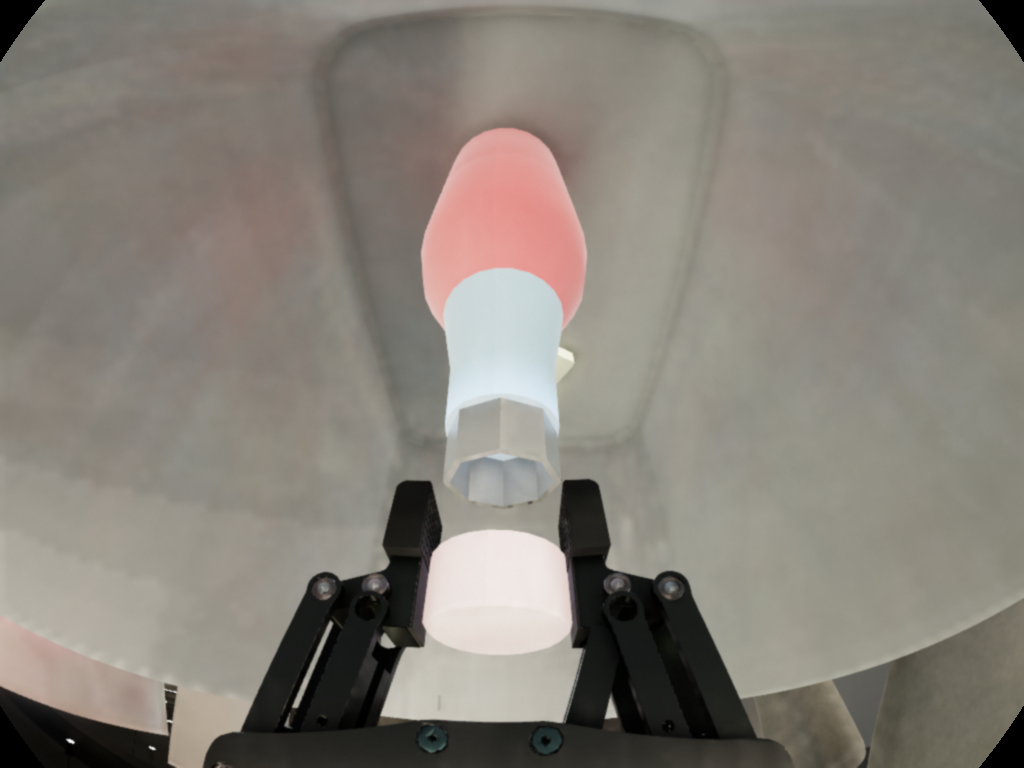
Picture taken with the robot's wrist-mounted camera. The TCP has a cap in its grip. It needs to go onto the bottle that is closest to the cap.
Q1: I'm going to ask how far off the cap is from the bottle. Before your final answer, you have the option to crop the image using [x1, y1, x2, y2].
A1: [370, 370, 670, 670]
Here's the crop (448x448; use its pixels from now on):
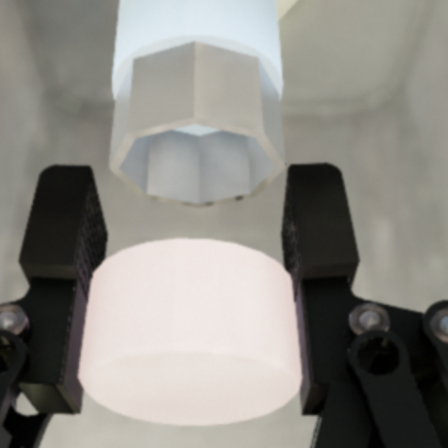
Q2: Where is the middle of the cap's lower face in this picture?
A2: (191, 295)
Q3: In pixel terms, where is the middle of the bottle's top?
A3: (197, 168)
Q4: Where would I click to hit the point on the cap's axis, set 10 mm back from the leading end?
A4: (190, 355)
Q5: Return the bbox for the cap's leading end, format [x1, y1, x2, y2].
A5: [90, 238, 294, 339]
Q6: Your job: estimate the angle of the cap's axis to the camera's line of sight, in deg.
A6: 60
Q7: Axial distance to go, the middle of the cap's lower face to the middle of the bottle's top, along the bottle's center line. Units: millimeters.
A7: 13.9 mm
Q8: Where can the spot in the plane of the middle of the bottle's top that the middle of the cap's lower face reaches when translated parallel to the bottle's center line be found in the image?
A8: (192, 213)
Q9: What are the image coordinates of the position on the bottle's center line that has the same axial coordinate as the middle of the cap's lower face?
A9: (196, 260)
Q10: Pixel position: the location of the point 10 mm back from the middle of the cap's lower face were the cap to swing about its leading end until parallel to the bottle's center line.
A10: (191, 360)
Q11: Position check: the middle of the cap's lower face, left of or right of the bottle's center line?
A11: left
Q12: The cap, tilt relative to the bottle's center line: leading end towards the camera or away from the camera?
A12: away
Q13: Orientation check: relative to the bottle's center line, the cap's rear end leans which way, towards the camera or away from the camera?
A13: towards
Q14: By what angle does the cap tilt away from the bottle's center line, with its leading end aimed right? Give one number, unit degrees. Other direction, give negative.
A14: 1
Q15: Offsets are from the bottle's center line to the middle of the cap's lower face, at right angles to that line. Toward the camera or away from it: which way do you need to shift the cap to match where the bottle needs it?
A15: Toward
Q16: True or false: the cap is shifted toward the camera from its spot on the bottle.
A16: False
